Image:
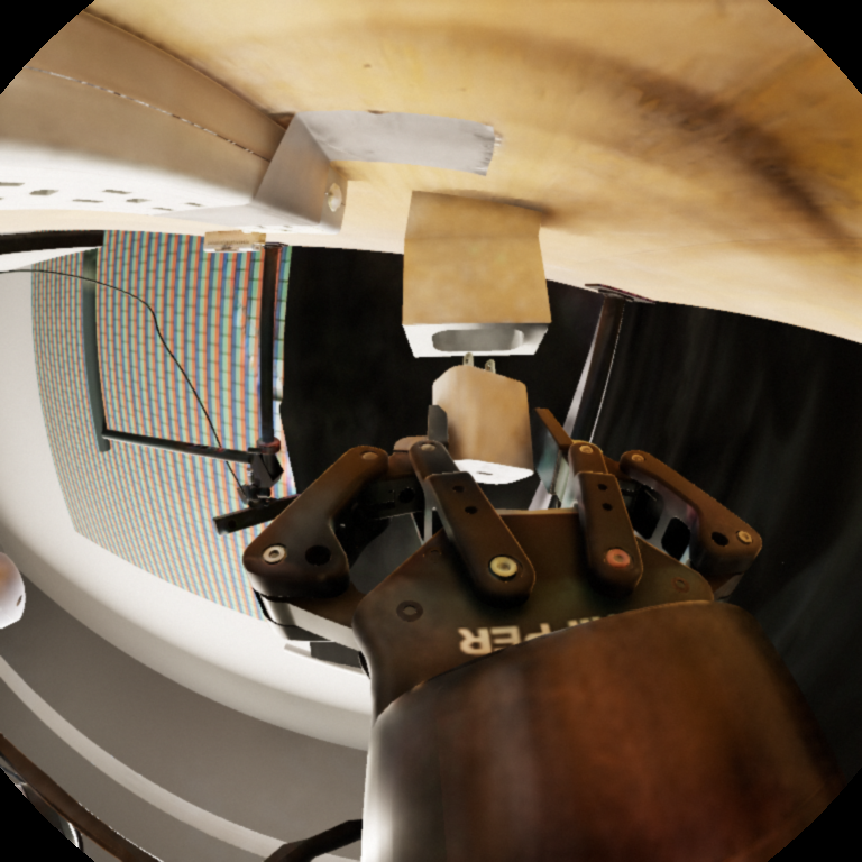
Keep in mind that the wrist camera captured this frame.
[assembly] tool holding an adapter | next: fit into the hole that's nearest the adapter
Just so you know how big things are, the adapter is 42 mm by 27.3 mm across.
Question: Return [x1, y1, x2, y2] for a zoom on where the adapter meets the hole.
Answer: [350, 280, 580, 510]
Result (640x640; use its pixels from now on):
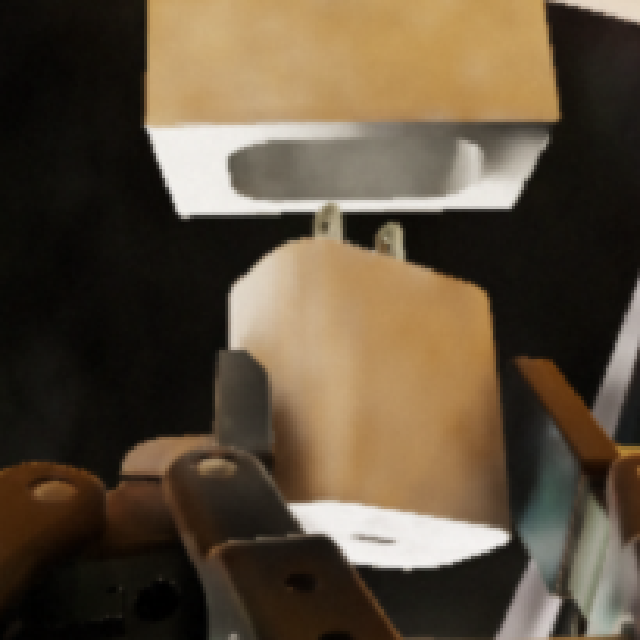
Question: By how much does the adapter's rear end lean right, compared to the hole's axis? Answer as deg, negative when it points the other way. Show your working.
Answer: Leading end at (357, 216)
50 mm back along its center line: (370, 492)
If it were straight, that would be at (367, 506)
The difference has a component of 3.3 px right
At about 6.27 px/mm, that's 3.3 / 6.27 = 0.5 mm
Its rear end leans asin(0.5 / 50) = 1° that way, so its leading end points left
Answer: 1
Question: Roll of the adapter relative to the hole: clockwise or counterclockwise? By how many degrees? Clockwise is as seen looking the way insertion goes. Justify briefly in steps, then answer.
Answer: Across its leading end, its midline runs from (323, 205) to (390, 228)
Matched to the hole, that would run from (316, 217) to (398, 216)
So it's rolled about 33° clockwise
Answer: 33° clockwise
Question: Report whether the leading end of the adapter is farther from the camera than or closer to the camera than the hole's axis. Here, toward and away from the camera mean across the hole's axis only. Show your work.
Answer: Leading end at (357, 216), hole at (354, 171)
Gap along the axis ≈ 6.0 mm
Pushed straight in, it lands at (356, 185)
Its miss has a component of 13.6 px farther from the camera
Scale that way ≈ 2.12 px/mm
Offset = 13.6 / 2.12 = 6.4 mm
Answer: Farther
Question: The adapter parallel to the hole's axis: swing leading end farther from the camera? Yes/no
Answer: No
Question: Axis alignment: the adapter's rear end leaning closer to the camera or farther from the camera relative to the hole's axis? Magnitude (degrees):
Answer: 14° closer
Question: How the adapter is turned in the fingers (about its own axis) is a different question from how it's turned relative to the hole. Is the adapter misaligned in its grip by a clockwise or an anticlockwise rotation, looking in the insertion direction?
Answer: Clockwise
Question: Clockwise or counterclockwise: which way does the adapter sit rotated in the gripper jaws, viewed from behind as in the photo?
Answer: Clockwise
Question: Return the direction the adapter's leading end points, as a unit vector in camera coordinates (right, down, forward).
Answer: [0.01, -0.93, 0.38]
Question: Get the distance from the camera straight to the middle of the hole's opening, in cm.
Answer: 17.9 cm
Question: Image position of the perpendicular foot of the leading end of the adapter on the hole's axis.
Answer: (356, 204)
